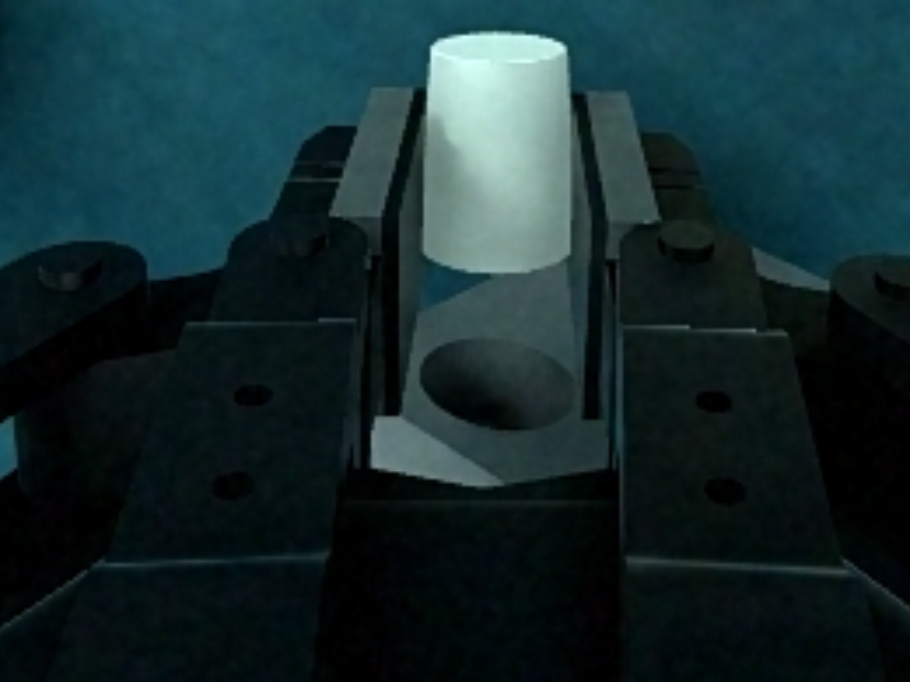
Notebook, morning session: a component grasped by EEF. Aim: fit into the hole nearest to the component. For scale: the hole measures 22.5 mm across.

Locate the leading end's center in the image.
[496, 244]
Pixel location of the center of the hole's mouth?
[498, 381]
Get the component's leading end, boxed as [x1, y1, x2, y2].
[418, 216, 575, 274]
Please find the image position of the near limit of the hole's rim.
[490, 428]
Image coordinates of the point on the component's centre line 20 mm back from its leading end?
[498, 82]
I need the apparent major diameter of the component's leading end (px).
157 px
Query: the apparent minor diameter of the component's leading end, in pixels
58 px
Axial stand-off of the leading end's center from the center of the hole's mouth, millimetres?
30.3 mm
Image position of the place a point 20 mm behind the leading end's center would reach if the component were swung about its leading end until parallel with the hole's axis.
[523, 90]
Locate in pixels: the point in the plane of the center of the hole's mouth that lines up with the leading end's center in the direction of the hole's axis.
[459, 456]
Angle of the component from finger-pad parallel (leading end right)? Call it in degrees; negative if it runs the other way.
+0.5
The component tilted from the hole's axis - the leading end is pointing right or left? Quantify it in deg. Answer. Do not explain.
right, 8.7°
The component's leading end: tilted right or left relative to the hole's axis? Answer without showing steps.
right
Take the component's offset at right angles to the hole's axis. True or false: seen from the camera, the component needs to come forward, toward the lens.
False
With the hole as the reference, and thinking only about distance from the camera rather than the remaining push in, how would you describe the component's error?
Closer to the camera than the target
